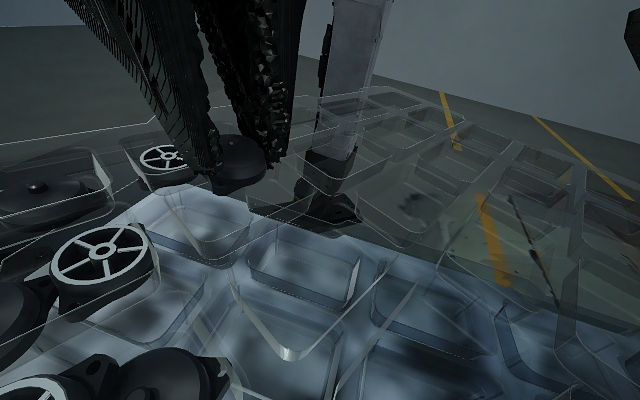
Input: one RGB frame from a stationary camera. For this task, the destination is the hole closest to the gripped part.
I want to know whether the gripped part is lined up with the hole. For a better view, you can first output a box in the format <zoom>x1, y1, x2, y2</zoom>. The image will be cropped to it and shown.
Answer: <zoom>60, 40, 380, 360</zoom>
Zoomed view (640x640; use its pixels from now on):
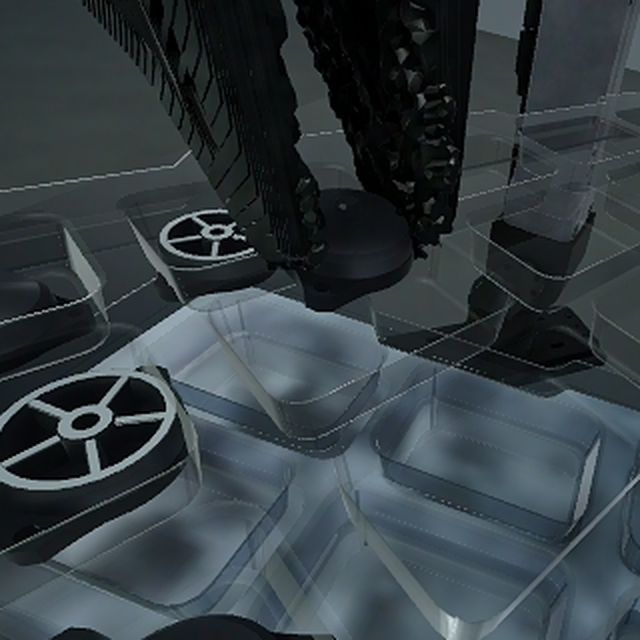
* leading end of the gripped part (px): (348, 252)
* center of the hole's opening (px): (373, 296)
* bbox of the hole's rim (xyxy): [191, 226, 525, 413]
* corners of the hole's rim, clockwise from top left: (191, 297), (428, 226), (525, 296), (283, 413)
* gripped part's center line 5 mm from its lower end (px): (348, 224)
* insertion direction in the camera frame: [-0.17, 0.77, 0.62]
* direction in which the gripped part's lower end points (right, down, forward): [-0.22, 0.72, 0.66]
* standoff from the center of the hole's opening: 7 mm
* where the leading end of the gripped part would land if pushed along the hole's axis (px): (349, 288)
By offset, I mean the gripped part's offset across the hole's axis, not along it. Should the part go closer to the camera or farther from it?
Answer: Closer
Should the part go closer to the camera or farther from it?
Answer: Closer
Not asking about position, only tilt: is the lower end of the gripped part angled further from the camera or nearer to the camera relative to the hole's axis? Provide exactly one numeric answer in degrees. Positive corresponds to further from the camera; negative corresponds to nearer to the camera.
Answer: 4
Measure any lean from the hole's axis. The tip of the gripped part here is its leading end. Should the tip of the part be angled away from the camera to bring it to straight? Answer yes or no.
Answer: no
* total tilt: 5 degrees
